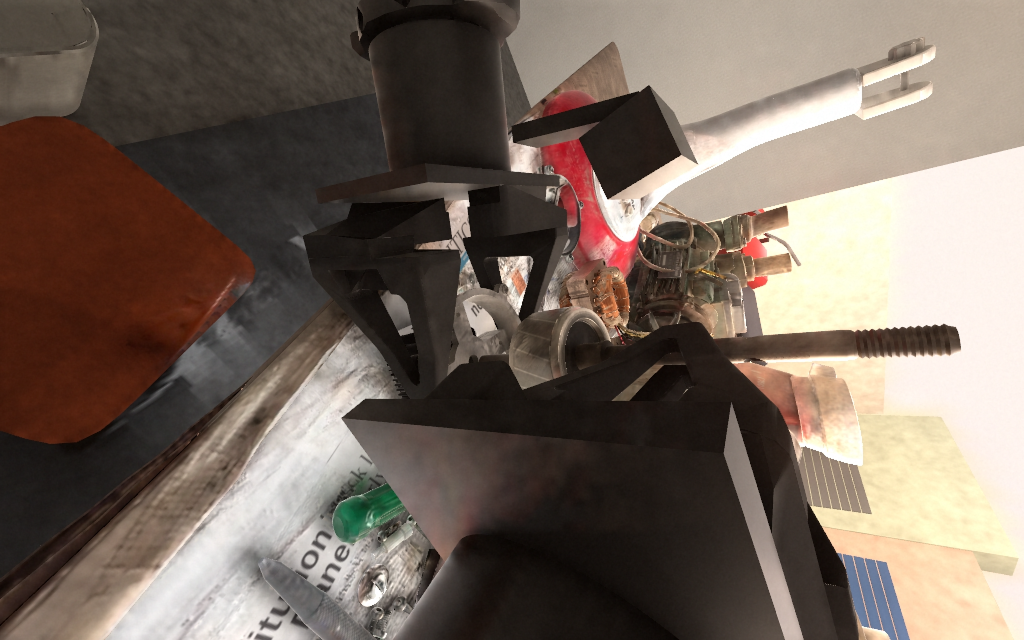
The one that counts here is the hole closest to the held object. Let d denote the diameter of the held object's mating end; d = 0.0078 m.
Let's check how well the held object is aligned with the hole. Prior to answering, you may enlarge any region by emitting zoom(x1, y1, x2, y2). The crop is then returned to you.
zoom(460, 310, 560, 410)
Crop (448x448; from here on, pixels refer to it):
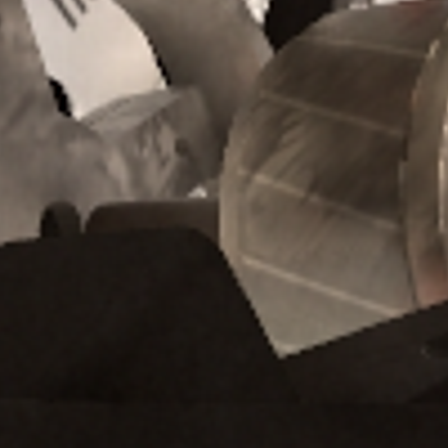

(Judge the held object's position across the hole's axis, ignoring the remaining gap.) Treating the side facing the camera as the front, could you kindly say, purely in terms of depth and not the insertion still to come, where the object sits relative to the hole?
Behind it

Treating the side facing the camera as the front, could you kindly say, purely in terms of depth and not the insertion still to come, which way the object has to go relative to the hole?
Toward the front

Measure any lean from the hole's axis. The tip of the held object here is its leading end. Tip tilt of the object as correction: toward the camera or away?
As correction, the tip should be tilted 8.8° toward the camera.

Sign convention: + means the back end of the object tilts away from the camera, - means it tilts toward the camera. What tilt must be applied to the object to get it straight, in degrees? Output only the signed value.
+8.8

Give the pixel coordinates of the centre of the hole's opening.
(61, 232)

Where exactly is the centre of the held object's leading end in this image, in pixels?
(108, 234)

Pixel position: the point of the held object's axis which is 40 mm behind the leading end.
(353, 222)

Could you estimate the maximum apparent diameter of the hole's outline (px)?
66 px

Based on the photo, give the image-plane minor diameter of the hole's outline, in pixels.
44 px

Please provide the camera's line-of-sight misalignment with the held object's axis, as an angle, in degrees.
41.3 degrees

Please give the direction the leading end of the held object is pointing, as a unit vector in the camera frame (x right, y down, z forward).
[-0.71, 0.11, 0.69]

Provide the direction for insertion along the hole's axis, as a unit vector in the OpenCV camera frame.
[-0.81, 0.11, 0.57]

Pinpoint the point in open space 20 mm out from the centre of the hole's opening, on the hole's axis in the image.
(189, 224)

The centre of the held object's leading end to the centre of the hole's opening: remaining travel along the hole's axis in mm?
4.4 mm

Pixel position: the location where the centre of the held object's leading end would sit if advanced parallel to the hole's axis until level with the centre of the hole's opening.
(81, 235)

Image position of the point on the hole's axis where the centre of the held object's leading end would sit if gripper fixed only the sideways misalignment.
(88, 231)
